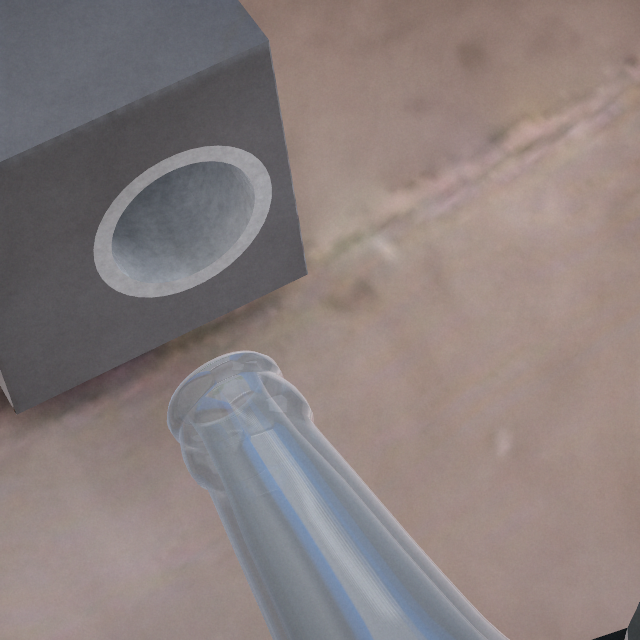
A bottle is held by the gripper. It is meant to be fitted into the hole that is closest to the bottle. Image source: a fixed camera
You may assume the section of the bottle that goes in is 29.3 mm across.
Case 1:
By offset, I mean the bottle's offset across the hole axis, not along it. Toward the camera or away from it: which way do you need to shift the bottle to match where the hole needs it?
Toward
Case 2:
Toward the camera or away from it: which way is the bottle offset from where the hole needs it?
Away
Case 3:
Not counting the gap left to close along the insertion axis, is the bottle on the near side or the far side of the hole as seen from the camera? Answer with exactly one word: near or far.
far
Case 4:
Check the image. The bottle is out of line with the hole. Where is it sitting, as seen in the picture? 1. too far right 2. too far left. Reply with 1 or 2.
2
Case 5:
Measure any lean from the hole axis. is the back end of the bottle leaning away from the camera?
yes
